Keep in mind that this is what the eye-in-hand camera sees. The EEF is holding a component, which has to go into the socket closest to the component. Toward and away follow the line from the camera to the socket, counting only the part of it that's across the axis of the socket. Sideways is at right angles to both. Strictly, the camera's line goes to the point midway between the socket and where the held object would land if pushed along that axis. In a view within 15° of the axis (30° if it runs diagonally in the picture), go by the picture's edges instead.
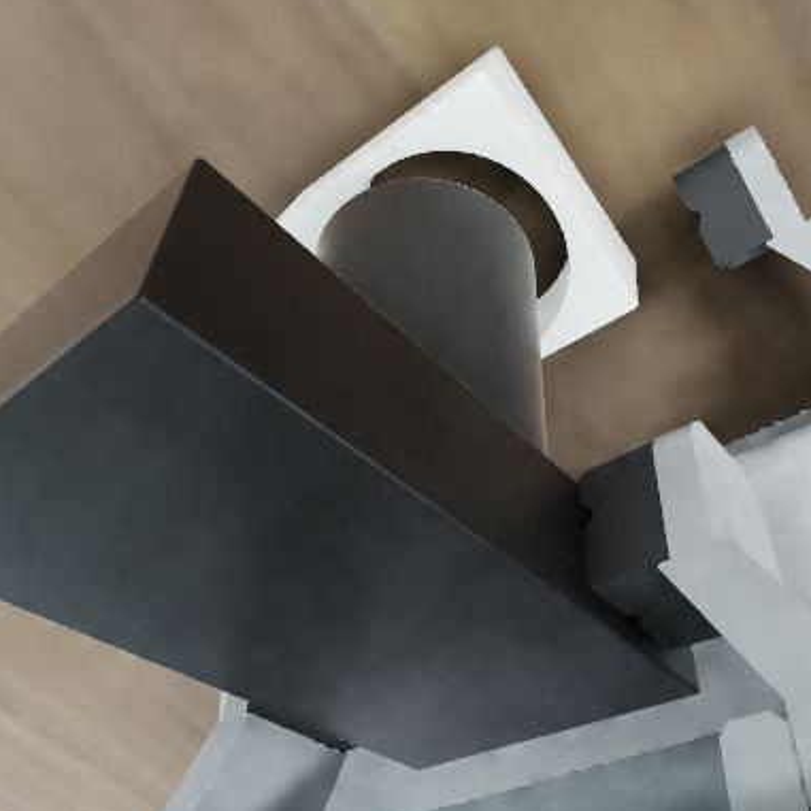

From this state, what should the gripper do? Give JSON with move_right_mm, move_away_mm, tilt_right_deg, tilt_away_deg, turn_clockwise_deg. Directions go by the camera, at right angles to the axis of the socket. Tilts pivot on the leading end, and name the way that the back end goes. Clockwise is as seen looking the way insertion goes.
{"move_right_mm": 3.9, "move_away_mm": 1.9, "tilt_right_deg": -12, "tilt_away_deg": -10, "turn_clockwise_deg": 0}

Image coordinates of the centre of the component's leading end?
[425, 272]

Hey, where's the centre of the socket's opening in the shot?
[451, 268]

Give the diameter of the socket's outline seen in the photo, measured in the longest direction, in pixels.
234

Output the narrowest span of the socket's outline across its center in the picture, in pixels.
211

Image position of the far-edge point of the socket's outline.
[413, 358]

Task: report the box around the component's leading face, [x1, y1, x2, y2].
[315, 176, 534, 351]

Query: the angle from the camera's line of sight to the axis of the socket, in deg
26.2

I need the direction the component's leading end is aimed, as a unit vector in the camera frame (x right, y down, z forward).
[0.01, -0.75, 0.66]

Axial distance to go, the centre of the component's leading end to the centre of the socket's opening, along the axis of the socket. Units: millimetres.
9.3 mm

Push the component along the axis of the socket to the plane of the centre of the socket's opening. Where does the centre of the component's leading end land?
[435, 250]
